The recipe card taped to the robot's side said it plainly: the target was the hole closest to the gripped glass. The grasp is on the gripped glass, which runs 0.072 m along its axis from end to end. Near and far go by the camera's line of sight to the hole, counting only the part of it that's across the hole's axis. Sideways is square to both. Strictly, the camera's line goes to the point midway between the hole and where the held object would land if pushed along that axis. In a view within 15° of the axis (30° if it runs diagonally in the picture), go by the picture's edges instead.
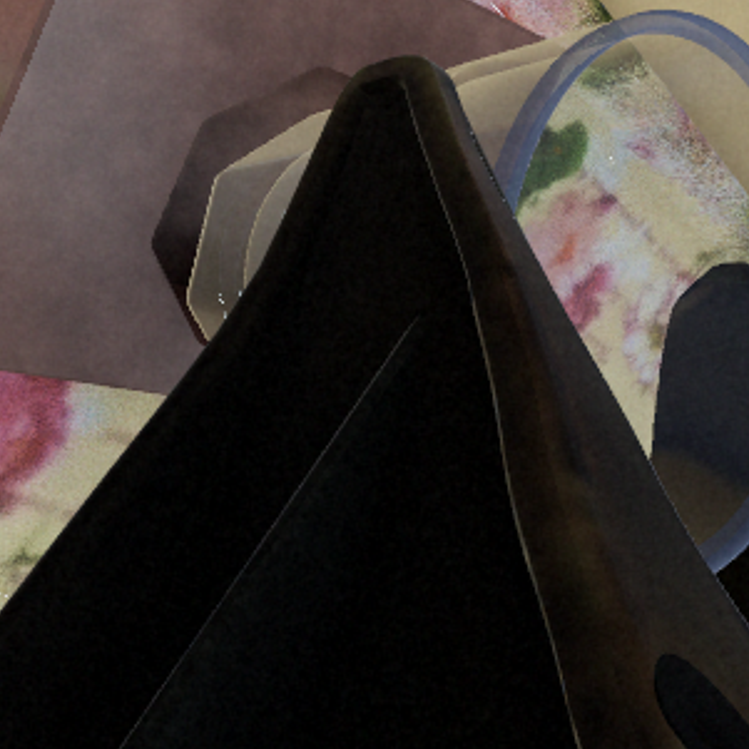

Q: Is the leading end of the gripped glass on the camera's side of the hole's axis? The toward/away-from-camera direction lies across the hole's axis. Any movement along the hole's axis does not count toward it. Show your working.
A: Leading end at (321, 269), hole at (314, 222)
Gap along the axis ≈ 15.3 mm
Pushed straight in, it lands at (285, 234)
Its miss has a component of 12.6 px towards the camera
Scale that way ≈ 4.89 px/mm
Offset = 12.6 / 4.89 = 2.6 mm
Answer: yes

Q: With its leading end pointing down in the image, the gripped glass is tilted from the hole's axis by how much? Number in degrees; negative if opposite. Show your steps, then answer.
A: Leading end at (321, 269)
50 mm back along its center line: (549, 284)
If it were straight, that would be at (488, 426)
The difference has a component of 145.8 px up in the image
At about 8.05 px/mm, that's 145.8 / 8.05 = 18.1 mm
Its back end leans asin(18.1 / 50) = 21° that way, so its leading end points down in the image
Answer: 21
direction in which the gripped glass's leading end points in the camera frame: [-0.70, 0.03, 0.71]
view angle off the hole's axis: 32°
